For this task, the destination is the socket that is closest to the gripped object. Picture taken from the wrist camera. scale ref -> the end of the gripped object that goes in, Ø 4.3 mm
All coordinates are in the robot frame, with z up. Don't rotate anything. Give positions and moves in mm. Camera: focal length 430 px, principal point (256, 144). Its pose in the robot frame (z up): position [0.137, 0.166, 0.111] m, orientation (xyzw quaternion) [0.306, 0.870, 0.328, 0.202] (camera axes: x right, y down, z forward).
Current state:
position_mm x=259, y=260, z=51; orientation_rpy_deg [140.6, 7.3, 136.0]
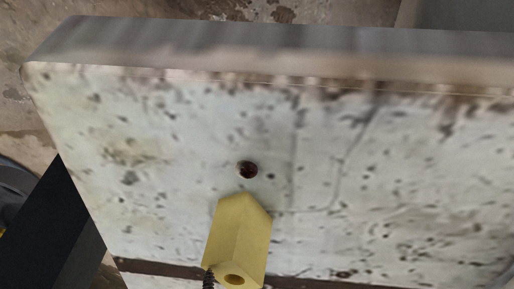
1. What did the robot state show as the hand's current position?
x=259, y=260, z=51
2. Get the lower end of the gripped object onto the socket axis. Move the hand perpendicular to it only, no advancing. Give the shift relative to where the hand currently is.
x=-2, y=11, z=0
